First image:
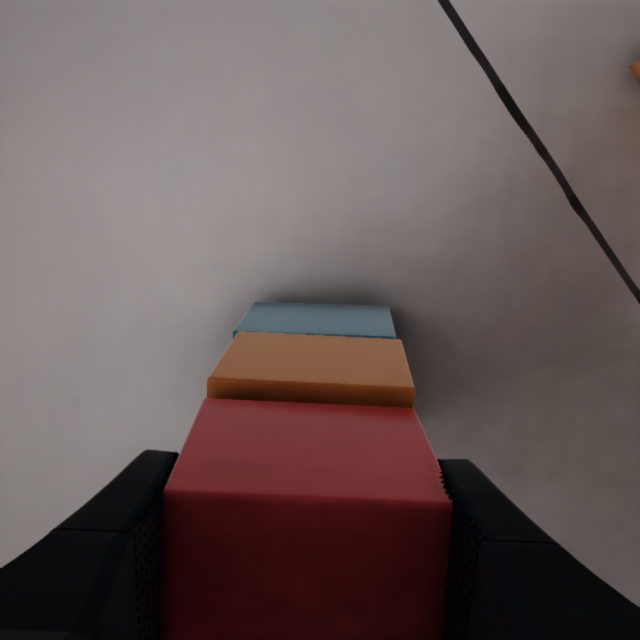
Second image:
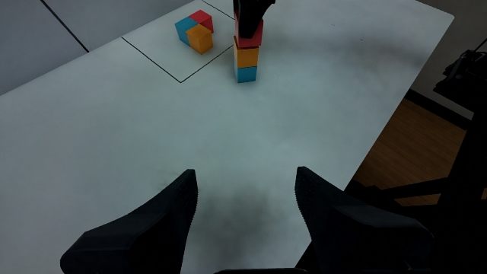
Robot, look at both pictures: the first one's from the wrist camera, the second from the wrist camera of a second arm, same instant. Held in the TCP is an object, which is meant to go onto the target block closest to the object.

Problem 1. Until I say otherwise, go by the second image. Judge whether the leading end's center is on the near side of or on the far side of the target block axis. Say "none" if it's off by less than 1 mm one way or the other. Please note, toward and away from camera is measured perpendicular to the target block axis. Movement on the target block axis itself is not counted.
none
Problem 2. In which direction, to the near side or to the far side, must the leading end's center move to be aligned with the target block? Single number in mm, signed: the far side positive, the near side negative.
-0.6
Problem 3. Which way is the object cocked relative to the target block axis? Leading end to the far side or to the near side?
Near side
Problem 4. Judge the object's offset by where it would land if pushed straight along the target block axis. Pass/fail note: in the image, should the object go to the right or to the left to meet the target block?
To the left
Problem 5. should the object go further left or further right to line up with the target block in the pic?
further left
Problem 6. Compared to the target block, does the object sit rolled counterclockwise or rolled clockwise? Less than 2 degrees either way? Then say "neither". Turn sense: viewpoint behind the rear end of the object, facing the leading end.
neither
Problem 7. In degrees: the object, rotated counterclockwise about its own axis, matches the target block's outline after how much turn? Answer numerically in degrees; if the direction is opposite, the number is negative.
1.0
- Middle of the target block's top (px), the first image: (305, 480)
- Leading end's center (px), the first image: (304, 501)
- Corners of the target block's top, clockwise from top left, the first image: (204, 376), (416, 387), (402, 579), (202, 566)
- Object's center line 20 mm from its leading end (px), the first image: (303, 555)
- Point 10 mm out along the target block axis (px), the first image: (302, 503)
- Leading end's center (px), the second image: (247, 40)
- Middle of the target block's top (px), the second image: (246, 41)
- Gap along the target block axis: 2.8 mm
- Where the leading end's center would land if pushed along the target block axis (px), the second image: (247, 41)
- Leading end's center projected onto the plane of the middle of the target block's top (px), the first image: (305, 494)
